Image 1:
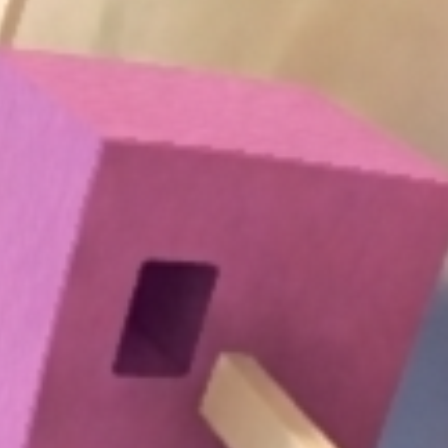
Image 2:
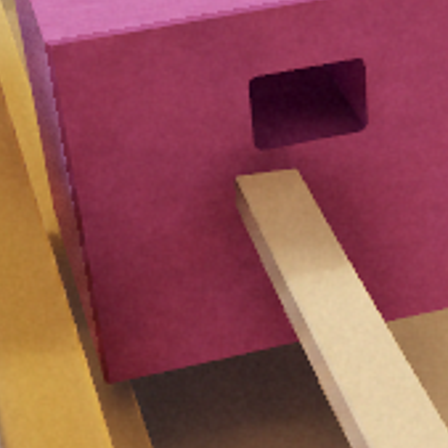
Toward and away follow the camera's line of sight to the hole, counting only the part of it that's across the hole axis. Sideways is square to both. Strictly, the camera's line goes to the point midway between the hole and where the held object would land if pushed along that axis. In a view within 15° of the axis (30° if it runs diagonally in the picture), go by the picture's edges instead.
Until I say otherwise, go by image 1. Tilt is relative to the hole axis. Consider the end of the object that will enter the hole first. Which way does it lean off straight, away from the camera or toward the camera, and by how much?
Away from the camera, 2.8°
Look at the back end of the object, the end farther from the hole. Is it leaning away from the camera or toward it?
Toward it
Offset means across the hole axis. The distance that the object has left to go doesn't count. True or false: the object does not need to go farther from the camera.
True
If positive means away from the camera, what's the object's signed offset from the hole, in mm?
+8 mm
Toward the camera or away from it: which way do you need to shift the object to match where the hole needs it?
Toward
